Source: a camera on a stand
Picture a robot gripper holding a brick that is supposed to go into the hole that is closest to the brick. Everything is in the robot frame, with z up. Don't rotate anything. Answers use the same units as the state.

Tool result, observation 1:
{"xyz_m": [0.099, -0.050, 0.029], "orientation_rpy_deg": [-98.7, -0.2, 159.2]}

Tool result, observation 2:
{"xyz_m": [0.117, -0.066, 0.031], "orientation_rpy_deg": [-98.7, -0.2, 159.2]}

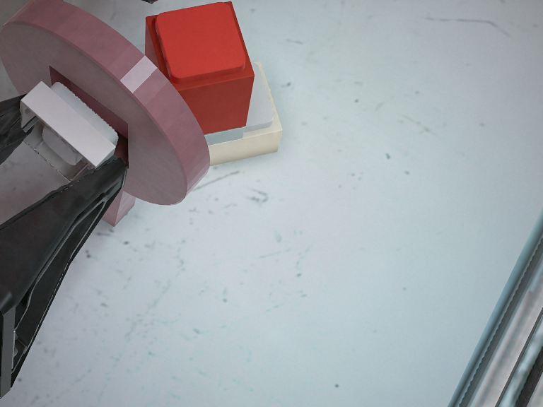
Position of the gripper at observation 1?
[0.099, -0.050, 0.029]
